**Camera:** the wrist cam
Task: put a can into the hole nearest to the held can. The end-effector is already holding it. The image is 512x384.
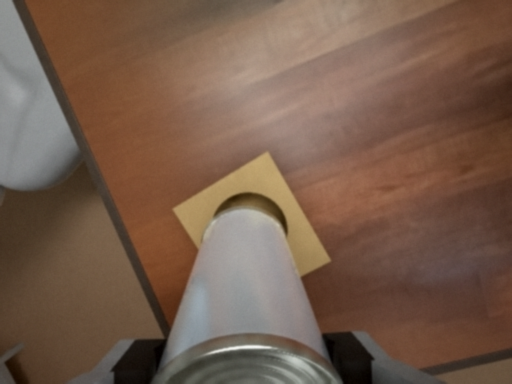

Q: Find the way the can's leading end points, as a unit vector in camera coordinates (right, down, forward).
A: [-0.05, -0.30, 0.95]

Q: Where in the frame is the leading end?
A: [244, 245]

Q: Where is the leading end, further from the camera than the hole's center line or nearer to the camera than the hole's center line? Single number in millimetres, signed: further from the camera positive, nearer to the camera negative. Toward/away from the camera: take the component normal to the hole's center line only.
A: 0

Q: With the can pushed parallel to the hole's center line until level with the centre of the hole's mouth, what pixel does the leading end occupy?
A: [249, 230]

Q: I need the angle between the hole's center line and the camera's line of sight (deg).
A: 19

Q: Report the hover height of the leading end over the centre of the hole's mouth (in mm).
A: 30

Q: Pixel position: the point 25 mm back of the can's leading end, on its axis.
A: [244, 269]

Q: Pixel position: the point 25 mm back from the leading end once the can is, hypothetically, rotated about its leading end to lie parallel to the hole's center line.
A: [239, 263]

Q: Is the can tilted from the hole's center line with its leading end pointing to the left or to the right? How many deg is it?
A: 9 degrees left

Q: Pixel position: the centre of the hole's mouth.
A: [249, 230]

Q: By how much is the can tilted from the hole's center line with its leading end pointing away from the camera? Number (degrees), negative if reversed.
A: -6

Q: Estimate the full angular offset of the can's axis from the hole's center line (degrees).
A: 11
